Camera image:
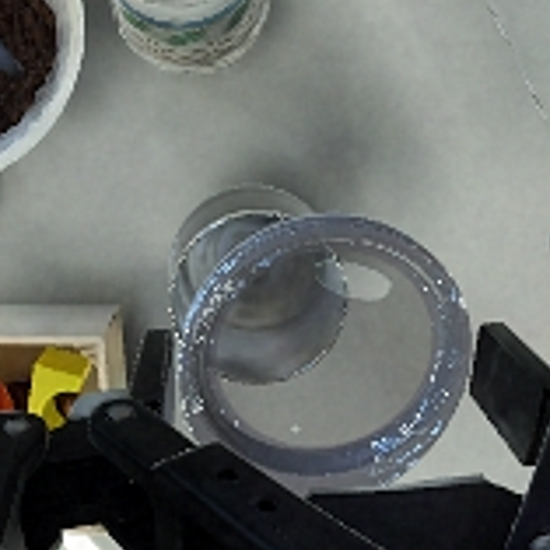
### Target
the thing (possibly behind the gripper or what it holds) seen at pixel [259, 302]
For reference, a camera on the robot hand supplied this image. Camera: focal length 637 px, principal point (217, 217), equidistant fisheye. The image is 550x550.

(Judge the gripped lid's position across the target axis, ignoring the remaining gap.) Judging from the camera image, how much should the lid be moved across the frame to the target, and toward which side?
10.2 mm toward the left

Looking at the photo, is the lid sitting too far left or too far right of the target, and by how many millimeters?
Too far right, 10.2 mm

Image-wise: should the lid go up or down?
Down

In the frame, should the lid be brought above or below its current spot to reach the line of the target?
Below

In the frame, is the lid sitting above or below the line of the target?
Above
